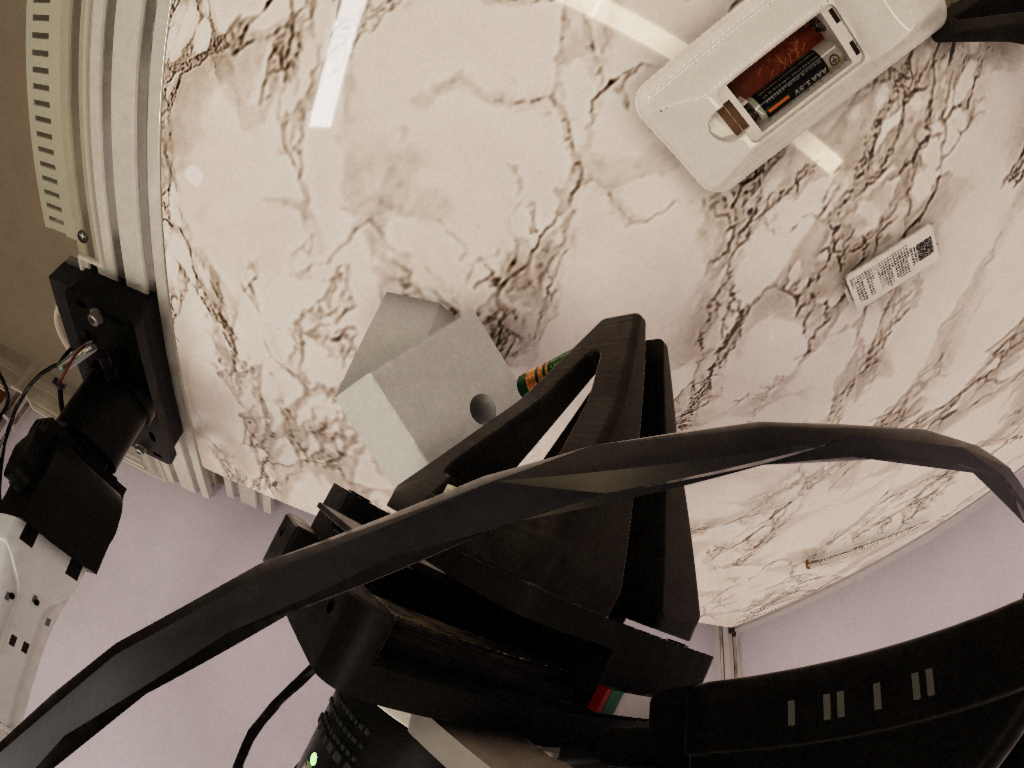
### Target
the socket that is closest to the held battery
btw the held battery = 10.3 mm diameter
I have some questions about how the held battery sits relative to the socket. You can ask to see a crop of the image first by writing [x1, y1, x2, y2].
[440, 330, 560, 450]
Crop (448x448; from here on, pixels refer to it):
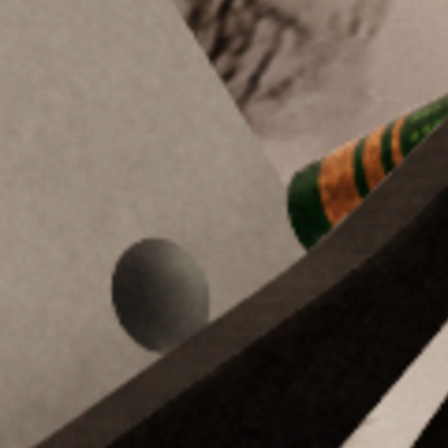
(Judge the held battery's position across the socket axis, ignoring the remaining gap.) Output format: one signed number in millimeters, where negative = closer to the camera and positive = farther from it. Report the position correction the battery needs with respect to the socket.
2
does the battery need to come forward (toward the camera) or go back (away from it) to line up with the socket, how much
back, 2 mm
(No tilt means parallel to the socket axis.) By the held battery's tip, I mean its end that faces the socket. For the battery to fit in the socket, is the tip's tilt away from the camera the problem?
No
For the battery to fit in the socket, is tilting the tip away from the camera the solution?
Yes
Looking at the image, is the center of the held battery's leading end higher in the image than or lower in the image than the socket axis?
Higher
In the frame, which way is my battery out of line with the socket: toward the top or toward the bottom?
top
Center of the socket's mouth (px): (161, 295)
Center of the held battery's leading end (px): (318, 223)
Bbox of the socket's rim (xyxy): [111, 238, 210, 353]
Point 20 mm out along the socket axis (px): (278, 255)
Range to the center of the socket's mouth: 18.6 cm
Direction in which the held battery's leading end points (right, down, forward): [-0.69, 0.35, 0.63]
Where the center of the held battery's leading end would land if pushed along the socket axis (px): (140, 286)
